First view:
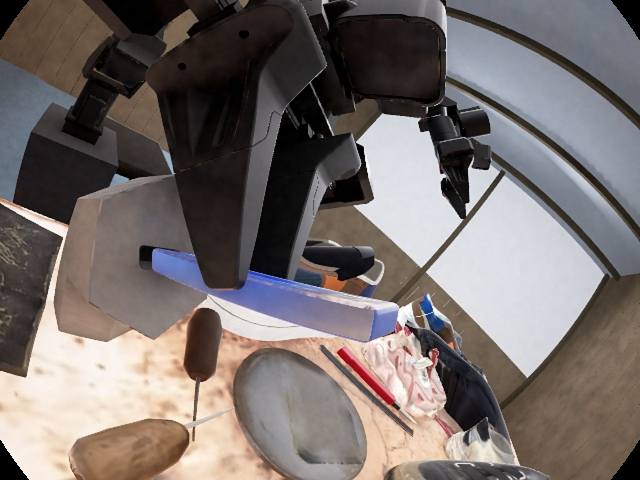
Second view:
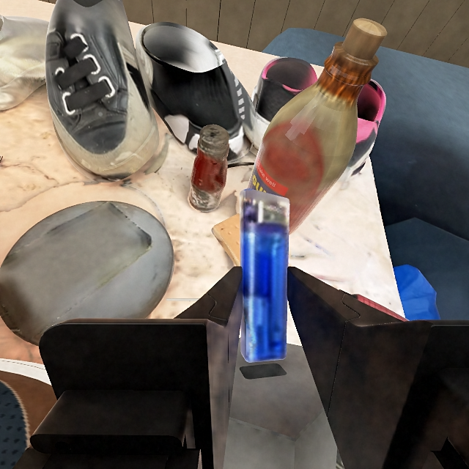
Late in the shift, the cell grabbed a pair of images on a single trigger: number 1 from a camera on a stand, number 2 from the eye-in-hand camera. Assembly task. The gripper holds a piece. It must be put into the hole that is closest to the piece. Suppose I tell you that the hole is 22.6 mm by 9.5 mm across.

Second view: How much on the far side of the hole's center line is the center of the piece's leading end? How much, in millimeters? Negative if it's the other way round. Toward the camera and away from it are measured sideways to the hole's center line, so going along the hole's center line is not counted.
0

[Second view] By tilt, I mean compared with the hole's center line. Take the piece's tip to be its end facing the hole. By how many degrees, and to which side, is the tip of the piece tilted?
1.6° to the right

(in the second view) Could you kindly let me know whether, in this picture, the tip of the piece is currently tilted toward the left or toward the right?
The tip is tilted toward the right.

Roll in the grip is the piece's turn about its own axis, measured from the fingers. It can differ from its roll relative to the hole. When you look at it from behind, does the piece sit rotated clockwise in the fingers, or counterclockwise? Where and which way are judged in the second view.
counterclockwise

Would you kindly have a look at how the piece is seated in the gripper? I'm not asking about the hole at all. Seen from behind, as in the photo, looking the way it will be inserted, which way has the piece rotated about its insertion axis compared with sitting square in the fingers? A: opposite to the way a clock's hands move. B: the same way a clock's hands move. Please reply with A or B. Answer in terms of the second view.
A

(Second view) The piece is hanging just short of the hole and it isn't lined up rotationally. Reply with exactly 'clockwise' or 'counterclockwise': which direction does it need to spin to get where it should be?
counterclockwise

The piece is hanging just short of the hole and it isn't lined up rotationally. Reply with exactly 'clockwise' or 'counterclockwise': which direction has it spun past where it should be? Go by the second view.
clockwise
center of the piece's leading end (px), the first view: (171, 261)
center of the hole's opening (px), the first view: (161, 259)
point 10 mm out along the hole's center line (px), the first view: (174, 264)
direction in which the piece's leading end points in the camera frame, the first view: [-0.92, -0.14, 0.37]
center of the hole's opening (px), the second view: (262, 370)
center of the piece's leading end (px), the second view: (263, 357)
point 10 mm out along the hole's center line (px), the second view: (263, 351)
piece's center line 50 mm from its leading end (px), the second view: (263, 257)
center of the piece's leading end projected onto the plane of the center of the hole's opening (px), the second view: (262, 371)
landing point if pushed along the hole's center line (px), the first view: (161, 258)

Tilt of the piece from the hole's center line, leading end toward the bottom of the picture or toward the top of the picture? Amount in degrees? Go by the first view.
up, 0.4°
